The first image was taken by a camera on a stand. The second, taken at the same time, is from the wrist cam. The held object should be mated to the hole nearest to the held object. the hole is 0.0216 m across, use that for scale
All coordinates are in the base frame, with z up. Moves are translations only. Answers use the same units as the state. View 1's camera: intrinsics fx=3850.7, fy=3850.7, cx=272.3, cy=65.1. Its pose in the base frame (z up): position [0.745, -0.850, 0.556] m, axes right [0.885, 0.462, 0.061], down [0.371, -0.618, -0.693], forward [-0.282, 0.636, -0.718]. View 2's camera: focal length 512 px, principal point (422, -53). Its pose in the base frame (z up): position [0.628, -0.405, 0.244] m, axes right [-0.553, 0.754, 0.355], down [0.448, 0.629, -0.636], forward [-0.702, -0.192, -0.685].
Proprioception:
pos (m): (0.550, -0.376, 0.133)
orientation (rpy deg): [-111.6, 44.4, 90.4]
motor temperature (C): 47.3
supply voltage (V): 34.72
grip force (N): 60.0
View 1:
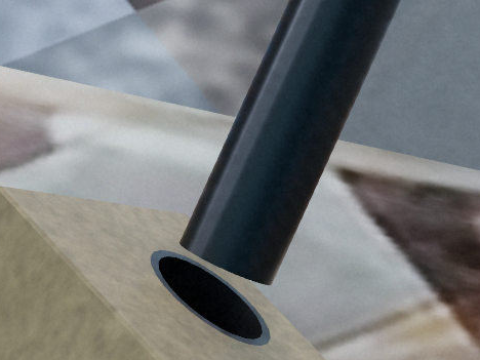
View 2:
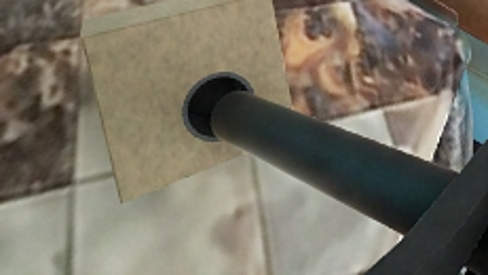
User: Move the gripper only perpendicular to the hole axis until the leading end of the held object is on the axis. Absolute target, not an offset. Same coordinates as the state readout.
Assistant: (0.552, -0.379, 0.135)

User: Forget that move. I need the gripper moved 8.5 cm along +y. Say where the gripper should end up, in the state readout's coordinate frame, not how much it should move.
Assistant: (0.550, -0.291, 0.133)
